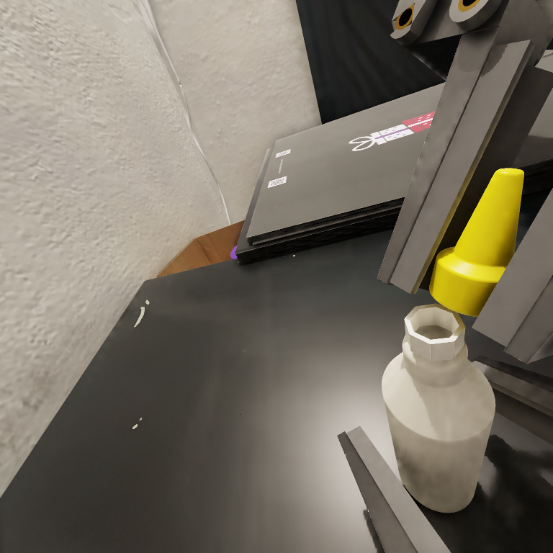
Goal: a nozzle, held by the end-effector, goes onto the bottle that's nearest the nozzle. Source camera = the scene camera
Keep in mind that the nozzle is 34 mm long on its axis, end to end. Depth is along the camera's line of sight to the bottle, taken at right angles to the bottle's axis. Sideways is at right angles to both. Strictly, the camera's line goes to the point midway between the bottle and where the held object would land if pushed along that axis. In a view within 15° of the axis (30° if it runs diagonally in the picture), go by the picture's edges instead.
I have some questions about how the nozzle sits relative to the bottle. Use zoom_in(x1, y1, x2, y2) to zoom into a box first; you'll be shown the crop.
zoom_in(253, 130, 553, 430)
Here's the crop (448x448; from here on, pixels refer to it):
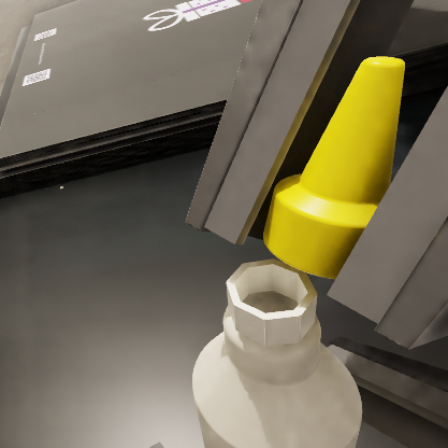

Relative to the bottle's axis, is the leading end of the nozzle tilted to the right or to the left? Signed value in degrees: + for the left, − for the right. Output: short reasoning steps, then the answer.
Leading end at [321, 248]
30 mm back along its center line: [375, 86]
If it were straight, that would be at [335, 103]
The difference has a component of 43.4 px to the right
At about 8.31 px/mm, that's 43.4 / 8.31 = 5.2 mm
Its upper end leans asin(5.2 / 30) = 10° that way, so its leading end points to the left
Answer: 10

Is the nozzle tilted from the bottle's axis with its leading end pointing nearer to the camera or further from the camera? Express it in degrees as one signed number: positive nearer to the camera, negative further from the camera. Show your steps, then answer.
If it were straight, the nozzle would be seen about 46° from end-on
It's seen about 60° from end-on
Its upper end leans 60 - 46 = 14° further from the camera, so its leading end points nearer to the camera
Answer: 14

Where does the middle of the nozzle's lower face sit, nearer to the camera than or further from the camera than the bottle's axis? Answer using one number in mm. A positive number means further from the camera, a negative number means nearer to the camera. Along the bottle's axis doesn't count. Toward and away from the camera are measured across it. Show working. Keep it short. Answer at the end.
Leading end at [321, 248], bottle at [269, 287]
Gap along the axis ≈ 4.5 mm
Pushed straight on, it lands at [319, 265]
Its miss has a component of 26.8 px further from the camera
Scale that way ≈ 3.82 px/mm
Offset = 26.8 / 3.82 = 7.0 mm
Answer: 7.0

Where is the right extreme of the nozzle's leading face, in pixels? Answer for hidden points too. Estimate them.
[387, 261]

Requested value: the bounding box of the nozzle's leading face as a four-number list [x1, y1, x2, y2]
[262, 221, 387, 282]

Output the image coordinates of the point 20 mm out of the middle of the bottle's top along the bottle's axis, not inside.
[269, 208]
